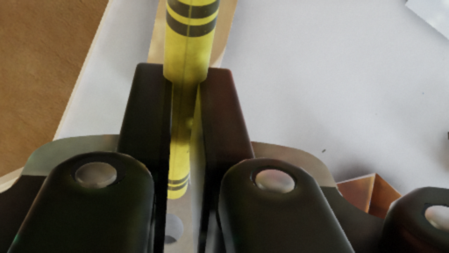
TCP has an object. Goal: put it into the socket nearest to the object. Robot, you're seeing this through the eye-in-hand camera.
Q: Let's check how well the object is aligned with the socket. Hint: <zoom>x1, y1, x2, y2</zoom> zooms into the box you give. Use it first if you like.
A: <zoom>90, 83, 260, 253</zoom>
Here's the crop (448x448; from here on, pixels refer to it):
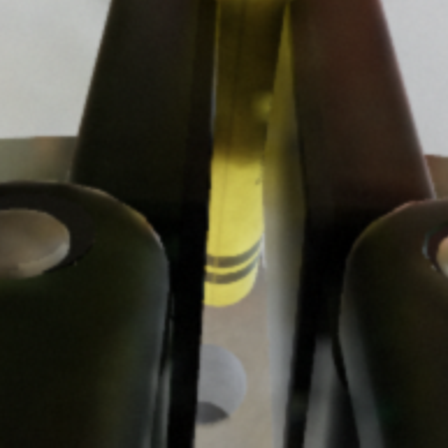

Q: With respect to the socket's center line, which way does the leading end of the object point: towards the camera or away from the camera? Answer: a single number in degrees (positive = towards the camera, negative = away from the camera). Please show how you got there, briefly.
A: If it were straight, the object would be seen about 28° from end-on
It's seen about 24° from end-on
Its tail end leans 28 - 24 = 4° towards the camera, so its leading end points away from the camera
So: -4

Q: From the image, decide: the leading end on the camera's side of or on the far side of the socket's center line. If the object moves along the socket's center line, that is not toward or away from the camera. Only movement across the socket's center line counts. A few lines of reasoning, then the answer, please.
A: Leading end at (217,271), socket at (204,383)
Gap along the axis ≈ 24.9 mm
Pushed straight in, it lands at (206,367)
Its miss has a component of 15.6 px away from the camera
Scale that way ≈ 7.62 px/mm
Offset = 15.6 / 7.62 = 2.0 mm
So: far side

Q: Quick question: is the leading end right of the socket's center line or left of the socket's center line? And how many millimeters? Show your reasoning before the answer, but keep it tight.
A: Leading end at (217,271), socket at (204,383)
Gap along the axis ≈ 24.9 mm
Pushed straight in, it lands at (206,367)
Its miss has a component of 0.6 px right
Scale that way ≈ 8.19 px/mm
Offset = 0.6 / 8.19 = 0.1 mm
So: 0.1 mm right
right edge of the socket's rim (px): (246,387)
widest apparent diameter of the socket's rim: 87 px
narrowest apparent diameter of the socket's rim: 80 px
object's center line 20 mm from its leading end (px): (227,184)
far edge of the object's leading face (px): (221,237)
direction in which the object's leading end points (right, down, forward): [-0.14, 0.52, 0.84]
